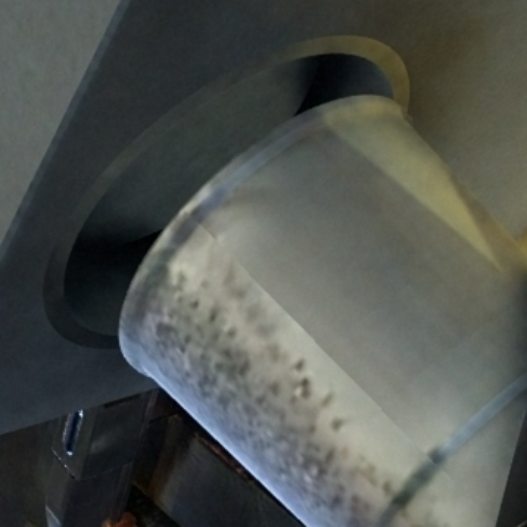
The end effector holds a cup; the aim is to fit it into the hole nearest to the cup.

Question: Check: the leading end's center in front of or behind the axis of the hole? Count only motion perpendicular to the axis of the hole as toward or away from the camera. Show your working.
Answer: Leading end at [271, 238], hole at [238, 204]
Gap along the axis ≈ 5.0 mm
Pushed straight in, it lands at [254, 218]
Its miss has a component of 21.6 px away from the viewer
Scale that way ≈ 2.5 px/mm
Offset = 21.6 / 2.5 = 8.6 mm
So: Behind

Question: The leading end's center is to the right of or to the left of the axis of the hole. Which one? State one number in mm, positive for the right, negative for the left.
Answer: 0.6

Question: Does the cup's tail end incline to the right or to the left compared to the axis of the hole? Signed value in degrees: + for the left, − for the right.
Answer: -4

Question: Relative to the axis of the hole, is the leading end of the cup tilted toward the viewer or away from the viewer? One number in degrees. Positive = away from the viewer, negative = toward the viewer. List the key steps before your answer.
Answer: Leading end at [271, 238]
50 mm back along its center line: [468, 446]
If it were straight, that would be at [451, 460]
The difference has a component of 0.1 px toward the viewer
At about 1.15 px/mm, that's 0.1 / 1.15 = 0.1 mm
Its tail end leans asin(0.1 / 50) = 0° that way
So: 0

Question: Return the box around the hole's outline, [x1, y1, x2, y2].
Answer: [65, 53, 392, 335]

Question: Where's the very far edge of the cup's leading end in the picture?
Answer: [313, 290]

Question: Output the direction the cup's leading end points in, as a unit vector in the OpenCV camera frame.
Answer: [-0.64, -0.66, 0.39]

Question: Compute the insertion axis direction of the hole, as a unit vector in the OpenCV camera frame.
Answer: [-0.59, -0.71, 0.39]

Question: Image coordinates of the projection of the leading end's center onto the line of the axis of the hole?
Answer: [255, 224]

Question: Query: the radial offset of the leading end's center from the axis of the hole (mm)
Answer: 8.7

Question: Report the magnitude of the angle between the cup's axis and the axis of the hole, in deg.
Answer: 4
